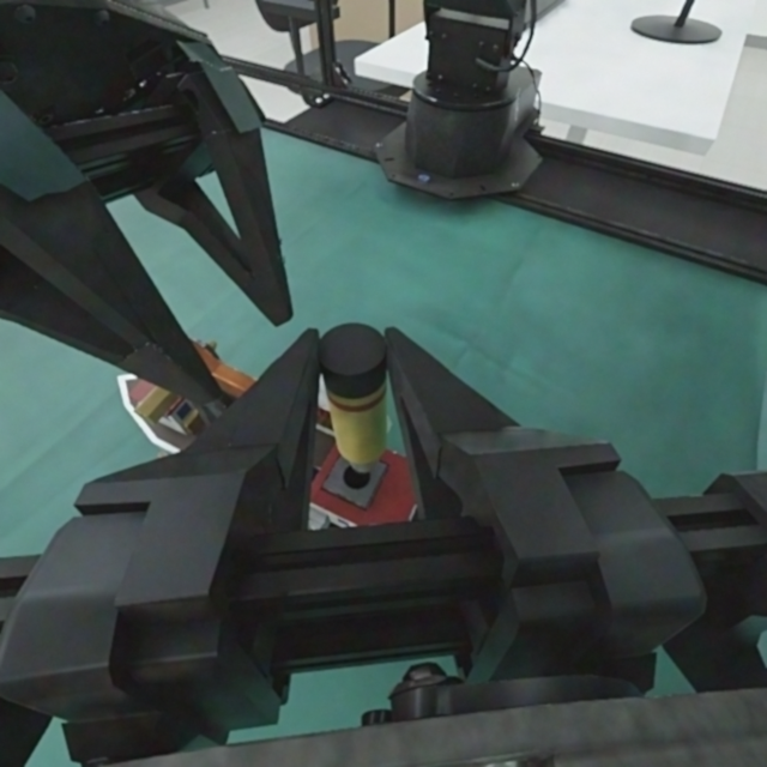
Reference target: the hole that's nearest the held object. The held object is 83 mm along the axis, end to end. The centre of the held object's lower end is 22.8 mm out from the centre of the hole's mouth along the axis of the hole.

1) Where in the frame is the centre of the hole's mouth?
(356, 476)
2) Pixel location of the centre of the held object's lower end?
(364, 461)
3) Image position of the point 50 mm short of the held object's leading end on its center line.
(358, 404)
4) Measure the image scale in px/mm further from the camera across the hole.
1.8
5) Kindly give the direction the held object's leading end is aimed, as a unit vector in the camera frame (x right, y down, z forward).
[0.01, 0.59, 0.81]
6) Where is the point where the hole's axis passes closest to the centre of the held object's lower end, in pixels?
(354, 458)
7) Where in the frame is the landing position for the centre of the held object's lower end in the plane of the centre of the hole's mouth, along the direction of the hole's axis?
(366, 478)
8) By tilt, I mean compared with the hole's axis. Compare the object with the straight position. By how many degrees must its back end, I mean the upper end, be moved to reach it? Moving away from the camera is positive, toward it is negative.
-2°
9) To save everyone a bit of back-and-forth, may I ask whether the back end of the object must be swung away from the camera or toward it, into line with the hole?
Toward
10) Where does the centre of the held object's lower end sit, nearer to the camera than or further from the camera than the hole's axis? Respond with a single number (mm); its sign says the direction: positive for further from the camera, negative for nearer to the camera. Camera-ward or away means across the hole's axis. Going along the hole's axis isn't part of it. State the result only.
-2.3
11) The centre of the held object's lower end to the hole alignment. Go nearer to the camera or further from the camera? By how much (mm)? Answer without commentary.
further, 2.3 mm
